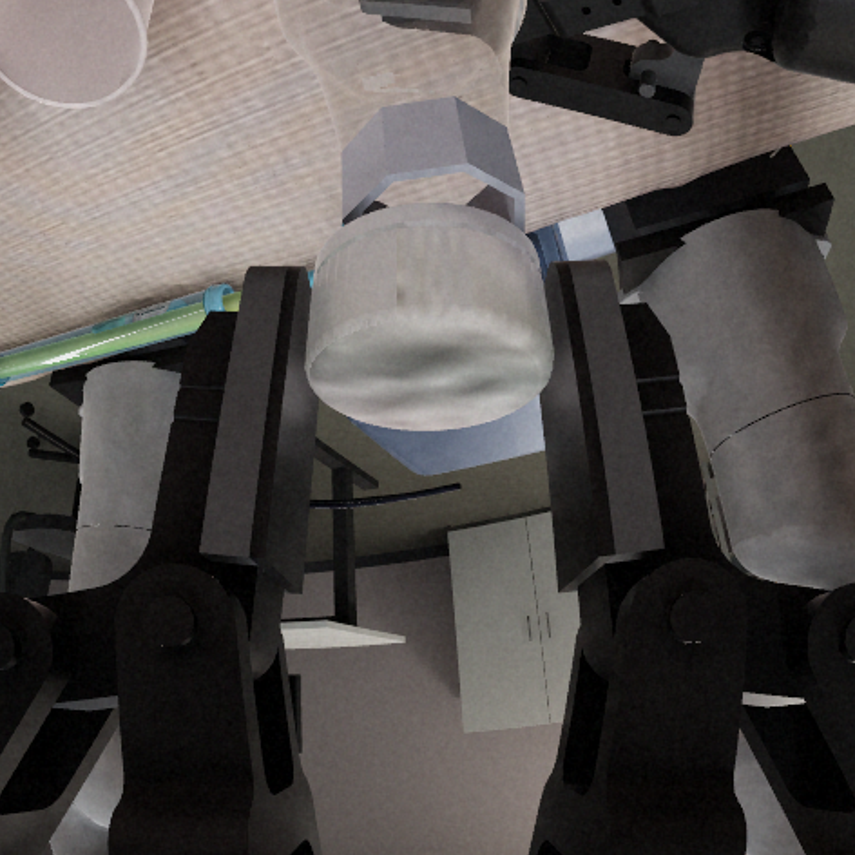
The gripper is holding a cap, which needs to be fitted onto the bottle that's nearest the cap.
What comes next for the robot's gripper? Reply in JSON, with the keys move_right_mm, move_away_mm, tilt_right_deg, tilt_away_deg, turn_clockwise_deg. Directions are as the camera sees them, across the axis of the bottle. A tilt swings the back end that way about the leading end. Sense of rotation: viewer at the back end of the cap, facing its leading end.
{"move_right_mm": 2.2, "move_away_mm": -5.0, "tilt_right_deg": 4, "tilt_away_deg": 0, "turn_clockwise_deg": 0}
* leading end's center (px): [427, 277]
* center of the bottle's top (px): [437, 232]
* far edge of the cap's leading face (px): [435, 335]
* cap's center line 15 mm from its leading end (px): [429, 372]
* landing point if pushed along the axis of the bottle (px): [424, 256]
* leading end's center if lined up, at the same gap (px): [440, 253]
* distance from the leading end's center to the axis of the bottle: 5.5 mm
